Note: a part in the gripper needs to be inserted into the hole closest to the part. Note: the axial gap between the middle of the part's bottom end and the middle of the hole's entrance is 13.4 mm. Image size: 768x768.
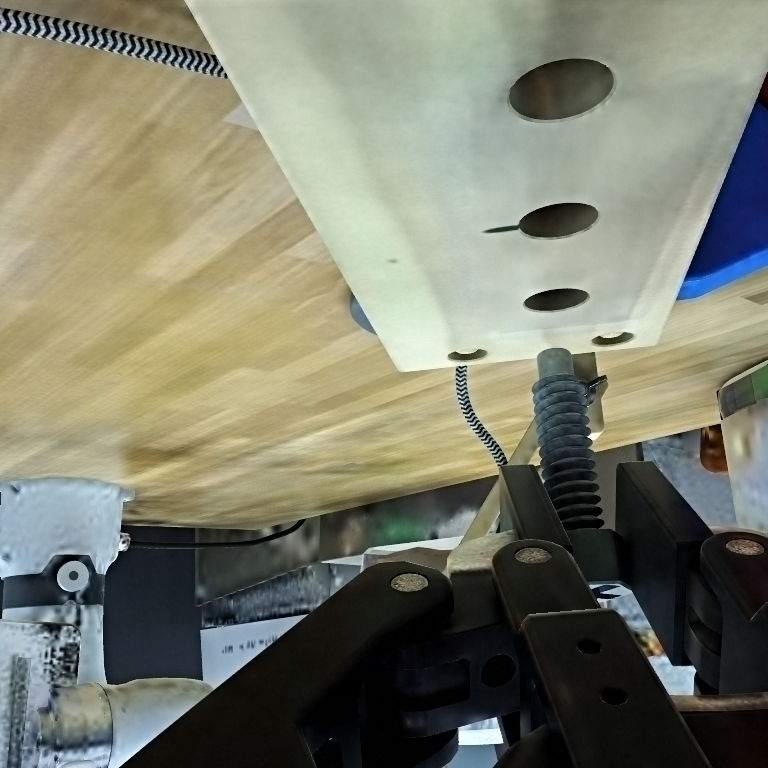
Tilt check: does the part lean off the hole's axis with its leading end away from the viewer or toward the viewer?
Away
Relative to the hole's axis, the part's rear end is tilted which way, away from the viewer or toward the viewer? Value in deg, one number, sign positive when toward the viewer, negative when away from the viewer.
9.8
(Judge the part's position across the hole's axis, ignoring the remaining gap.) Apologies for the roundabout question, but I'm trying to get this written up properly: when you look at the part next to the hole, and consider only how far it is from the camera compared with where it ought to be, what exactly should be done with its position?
Move it farther from the camera
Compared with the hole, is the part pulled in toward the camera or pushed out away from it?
Pulled in
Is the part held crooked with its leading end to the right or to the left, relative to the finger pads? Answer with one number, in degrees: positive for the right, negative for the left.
0.3
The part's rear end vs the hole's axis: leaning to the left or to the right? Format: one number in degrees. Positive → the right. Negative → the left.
0.8
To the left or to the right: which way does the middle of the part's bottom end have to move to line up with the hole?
Right
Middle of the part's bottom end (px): (553, 354)
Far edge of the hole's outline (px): (557, 311)
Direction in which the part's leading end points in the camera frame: [-0.03, -0.90, 0.43]
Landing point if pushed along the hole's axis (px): (546, 296)
